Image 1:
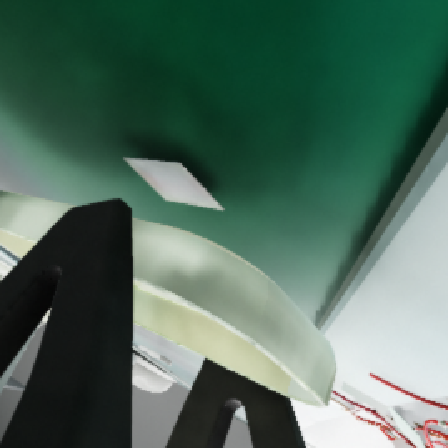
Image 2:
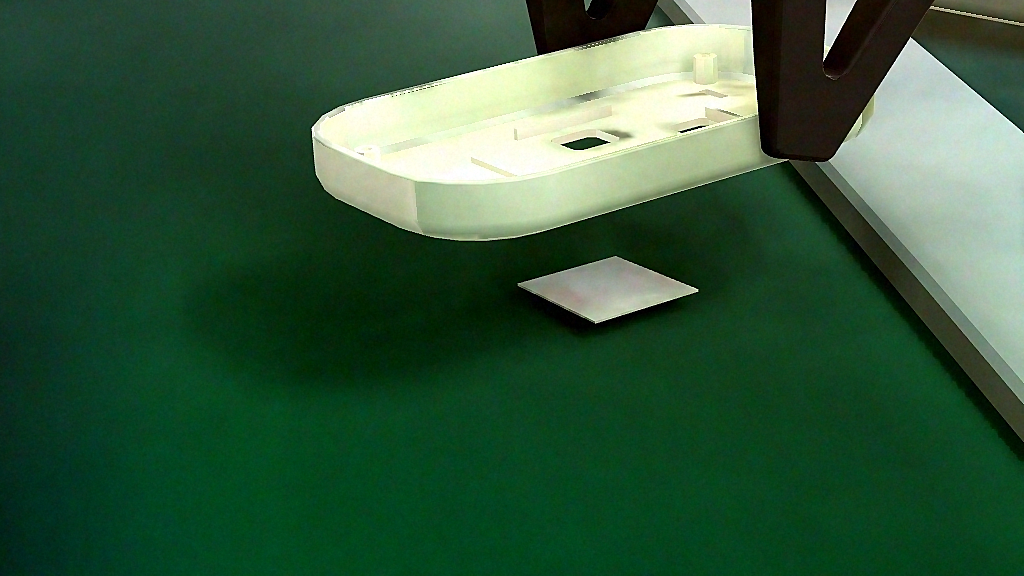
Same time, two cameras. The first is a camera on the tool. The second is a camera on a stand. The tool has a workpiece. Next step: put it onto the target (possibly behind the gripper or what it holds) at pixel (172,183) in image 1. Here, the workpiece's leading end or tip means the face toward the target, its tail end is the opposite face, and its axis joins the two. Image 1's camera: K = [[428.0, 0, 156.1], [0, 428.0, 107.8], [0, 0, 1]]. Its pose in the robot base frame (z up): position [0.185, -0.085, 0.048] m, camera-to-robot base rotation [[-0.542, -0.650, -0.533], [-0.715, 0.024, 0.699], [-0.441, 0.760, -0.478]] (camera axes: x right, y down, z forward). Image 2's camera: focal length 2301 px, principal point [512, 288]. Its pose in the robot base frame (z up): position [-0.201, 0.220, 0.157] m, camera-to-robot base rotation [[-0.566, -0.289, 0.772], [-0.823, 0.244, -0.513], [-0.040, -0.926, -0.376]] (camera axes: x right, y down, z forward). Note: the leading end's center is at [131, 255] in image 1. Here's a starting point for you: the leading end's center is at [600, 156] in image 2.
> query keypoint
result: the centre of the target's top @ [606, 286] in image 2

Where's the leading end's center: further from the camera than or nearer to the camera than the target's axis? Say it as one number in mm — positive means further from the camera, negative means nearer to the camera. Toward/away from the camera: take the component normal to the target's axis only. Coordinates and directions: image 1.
-2.8
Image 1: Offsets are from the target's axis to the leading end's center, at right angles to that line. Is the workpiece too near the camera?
Yes
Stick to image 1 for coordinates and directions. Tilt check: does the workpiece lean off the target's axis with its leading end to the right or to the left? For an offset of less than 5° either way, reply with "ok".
ok
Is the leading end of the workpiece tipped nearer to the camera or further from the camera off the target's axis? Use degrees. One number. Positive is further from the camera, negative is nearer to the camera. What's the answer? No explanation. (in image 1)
1
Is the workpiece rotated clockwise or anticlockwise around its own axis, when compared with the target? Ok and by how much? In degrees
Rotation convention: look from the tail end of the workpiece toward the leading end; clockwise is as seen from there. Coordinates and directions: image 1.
0°
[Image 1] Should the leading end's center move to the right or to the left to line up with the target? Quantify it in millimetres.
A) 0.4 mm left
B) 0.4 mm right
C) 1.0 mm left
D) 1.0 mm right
D
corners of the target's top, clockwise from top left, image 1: [122, 158], [180, 162], [223, 210], [165, 200]
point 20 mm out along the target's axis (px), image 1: [140, 247]
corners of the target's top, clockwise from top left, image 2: [516, 284], [616, 253], [697, 289], [595, 322]
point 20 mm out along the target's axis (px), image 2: [603, 179]
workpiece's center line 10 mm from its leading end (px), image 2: [598, 101]
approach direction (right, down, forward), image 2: [0.04, 0.93, 0.38]
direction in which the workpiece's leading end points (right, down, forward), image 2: [0.05, 0.93, 0.36]
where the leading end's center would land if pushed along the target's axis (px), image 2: [603, 280]
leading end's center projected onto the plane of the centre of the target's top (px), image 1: [170, 179]
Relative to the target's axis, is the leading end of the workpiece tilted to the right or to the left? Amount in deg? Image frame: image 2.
right, 1°
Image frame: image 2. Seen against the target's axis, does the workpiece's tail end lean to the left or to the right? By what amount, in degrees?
left, 1°
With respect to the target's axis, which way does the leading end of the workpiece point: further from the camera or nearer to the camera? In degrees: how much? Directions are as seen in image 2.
nearer, 1°
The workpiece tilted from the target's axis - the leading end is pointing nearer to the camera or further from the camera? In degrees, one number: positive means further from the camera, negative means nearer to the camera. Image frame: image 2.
-1
